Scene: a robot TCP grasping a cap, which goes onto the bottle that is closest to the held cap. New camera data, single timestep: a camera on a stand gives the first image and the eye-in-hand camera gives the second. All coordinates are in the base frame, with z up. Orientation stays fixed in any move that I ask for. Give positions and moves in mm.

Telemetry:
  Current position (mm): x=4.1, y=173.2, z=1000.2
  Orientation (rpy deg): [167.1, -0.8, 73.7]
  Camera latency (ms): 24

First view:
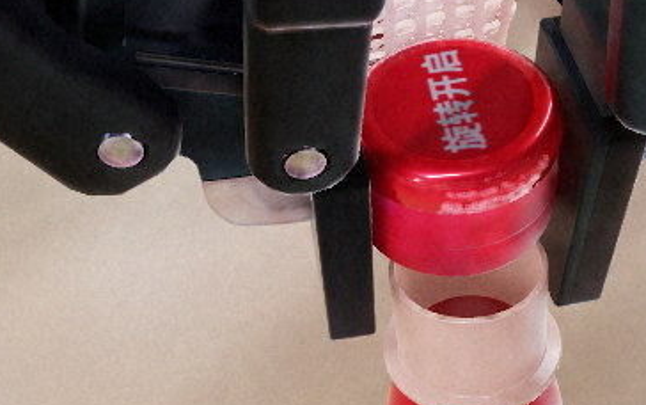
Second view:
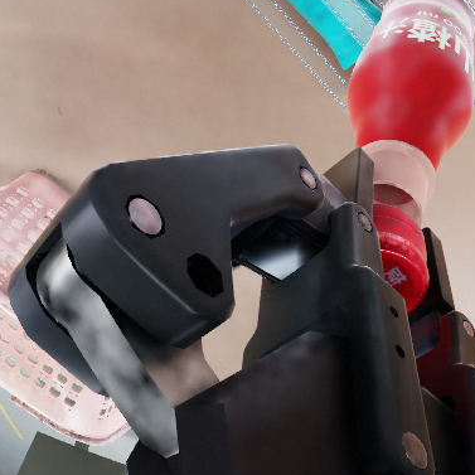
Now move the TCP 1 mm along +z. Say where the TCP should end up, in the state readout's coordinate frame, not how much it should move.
x=4.1, y=173.2, z=1001.2
